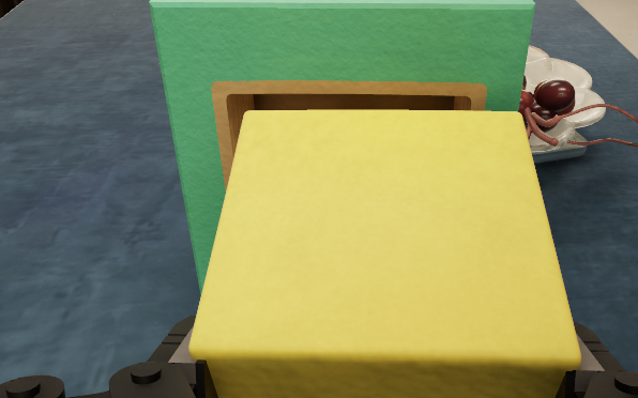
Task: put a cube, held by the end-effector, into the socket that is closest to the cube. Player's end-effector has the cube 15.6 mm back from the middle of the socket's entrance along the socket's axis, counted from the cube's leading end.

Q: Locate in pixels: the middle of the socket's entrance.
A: (348, 198)

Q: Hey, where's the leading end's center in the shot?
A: (378, 206)

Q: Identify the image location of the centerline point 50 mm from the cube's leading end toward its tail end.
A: (378, 359)

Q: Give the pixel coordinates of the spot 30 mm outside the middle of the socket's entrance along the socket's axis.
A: (343, 258)

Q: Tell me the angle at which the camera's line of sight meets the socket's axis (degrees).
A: 35 deg

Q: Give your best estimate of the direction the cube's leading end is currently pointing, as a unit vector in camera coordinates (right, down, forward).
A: [0.05, -0.69, 0.72]

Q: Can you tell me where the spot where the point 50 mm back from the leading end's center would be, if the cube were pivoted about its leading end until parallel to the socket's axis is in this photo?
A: (376, 334)

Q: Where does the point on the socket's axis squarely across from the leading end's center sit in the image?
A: (345, 227)

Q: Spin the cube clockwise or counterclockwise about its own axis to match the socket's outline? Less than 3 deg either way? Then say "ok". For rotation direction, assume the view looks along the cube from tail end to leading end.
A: ok

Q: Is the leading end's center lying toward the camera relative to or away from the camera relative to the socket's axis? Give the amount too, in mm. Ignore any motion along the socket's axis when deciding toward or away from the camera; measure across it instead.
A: Toward, 8.4 mm

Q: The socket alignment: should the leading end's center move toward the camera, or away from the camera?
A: Away

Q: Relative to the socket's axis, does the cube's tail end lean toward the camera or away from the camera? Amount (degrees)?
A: Away, 10 deg

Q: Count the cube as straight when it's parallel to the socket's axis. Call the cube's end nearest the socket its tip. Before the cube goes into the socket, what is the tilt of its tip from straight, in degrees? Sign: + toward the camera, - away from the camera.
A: +10°

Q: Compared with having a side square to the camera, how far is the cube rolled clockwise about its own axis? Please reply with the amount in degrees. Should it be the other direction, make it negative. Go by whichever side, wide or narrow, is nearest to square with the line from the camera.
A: 1

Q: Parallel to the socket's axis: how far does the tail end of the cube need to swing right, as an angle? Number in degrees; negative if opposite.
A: -1

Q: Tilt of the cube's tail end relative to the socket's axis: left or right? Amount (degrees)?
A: Right, 1 deg
